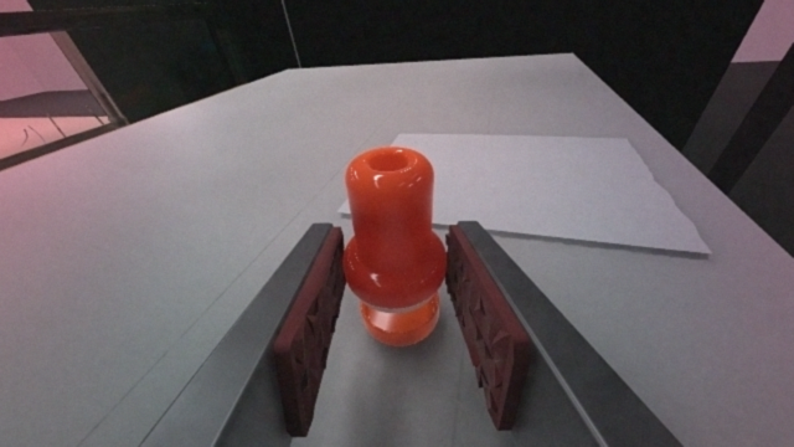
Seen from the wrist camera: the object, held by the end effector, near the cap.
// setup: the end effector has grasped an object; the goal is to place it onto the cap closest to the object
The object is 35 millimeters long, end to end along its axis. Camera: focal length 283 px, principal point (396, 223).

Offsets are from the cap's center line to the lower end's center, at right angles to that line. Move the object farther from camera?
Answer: Yes
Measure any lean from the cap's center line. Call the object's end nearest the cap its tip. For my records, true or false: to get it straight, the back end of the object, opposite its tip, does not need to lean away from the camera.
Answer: False
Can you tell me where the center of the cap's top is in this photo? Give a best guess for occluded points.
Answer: (399, 297)
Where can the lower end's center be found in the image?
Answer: (396, 280)
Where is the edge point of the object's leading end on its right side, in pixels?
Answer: (436, 275)
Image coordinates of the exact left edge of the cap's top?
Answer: (359, 303)
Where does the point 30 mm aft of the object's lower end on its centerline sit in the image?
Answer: (390, 184)
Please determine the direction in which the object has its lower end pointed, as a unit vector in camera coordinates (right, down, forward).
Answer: [0.04, 0.78, 0.63]
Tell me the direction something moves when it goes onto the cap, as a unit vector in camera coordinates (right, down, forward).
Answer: [0.09, 0.79, 0.61]
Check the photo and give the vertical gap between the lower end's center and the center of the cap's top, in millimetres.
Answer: 14.9 mm
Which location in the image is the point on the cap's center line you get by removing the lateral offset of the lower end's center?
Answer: (394, 265)
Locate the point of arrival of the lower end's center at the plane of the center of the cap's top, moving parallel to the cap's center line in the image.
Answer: (400, 313)
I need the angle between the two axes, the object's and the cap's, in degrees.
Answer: 3 degrees
